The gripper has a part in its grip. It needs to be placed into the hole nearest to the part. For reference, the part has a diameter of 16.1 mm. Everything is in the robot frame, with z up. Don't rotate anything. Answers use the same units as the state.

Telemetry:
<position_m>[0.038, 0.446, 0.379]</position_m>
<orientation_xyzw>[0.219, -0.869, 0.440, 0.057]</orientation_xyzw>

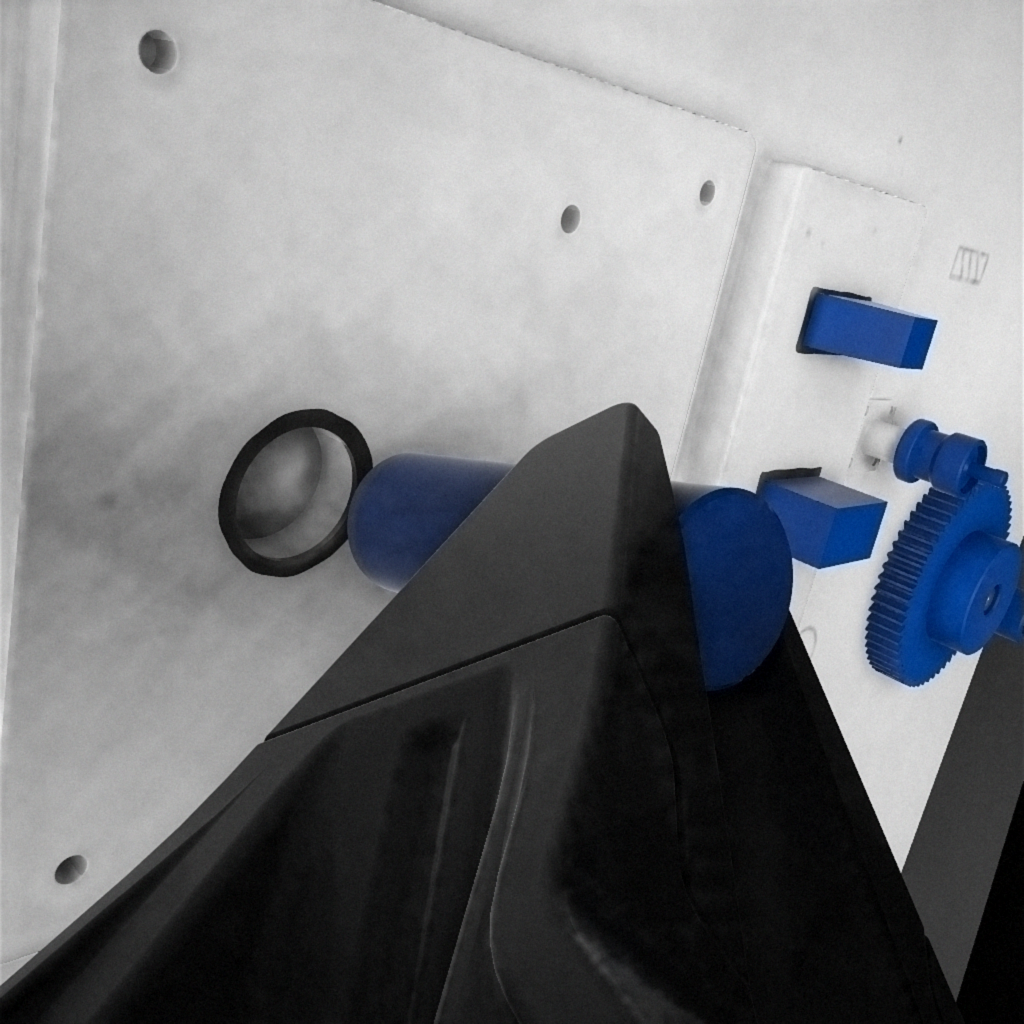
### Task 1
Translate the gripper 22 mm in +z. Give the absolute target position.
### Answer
[0.038, 0.446, 0.401]
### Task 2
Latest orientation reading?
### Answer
[0.219, -0.869, 0.440, 0.057]
